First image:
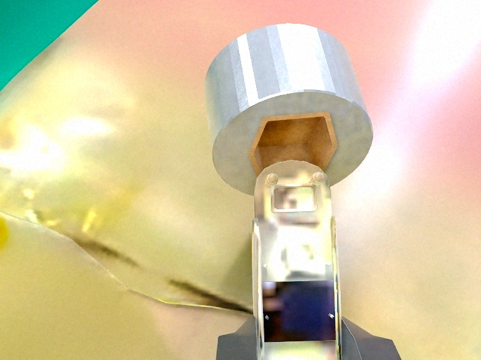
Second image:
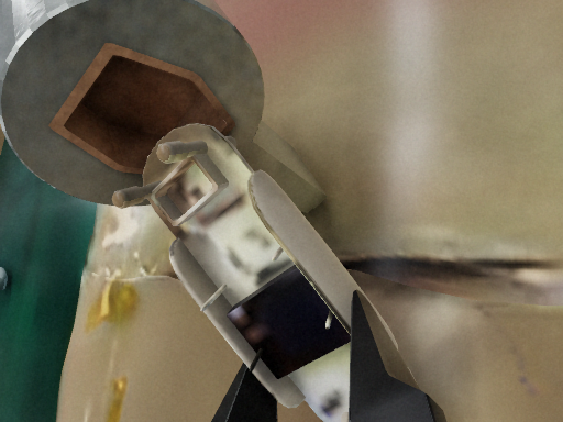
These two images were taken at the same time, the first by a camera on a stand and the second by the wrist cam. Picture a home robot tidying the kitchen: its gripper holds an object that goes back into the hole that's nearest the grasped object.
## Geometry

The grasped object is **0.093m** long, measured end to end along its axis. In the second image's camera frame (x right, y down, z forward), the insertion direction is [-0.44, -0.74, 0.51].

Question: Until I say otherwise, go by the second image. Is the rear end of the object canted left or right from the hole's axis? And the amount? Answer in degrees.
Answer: Right, 16 deg
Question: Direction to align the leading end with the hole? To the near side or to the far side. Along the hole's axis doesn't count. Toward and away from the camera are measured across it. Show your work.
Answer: The second image: leading end at [160, 140], hole at [155, 125]
The first image: leading end at [291, 160], hole at [293, 150]
Let g be the gap along the axis, d the offset away from the second image's camera, and s the offset to the right in the second image
s ≈ -0.1 mm
In the second image it looks 3.7 mm out along the axis: 0.62 g + 0.78 d = 3.7
In the first image it looks -1.5 mm across the axis (right is positive): -0.76 d + 0.65 s = -1.5
Solving: g = 3.6 mm, d = 1.9 mm
Answer: Near side
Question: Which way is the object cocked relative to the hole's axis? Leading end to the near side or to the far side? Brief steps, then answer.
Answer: If it were straight, the object would be seen about 41° from end-on
It's seen about 71° from end-on
Its rear end leans 71 - 41 = 30° to the far side, so its leading end points to the near side
Answer: Near side
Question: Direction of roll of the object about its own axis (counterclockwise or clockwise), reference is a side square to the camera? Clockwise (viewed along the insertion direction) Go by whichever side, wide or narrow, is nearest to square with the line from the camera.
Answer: Counterclockwise
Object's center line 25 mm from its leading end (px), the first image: [293, 227]
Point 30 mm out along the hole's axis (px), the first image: [307, 214]
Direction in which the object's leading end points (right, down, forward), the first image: [-0.03, -0.99, 0.12]
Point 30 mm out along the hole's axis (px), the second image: [192, 215]
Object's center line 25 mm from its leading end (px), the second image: [223, 219]
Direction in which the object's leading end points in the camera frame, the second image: [-0.62, -0.79, -0.02]
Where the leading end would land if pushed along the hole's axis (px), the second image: [157, 131]
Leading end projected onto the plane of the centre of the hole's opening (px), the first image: [289, 153]
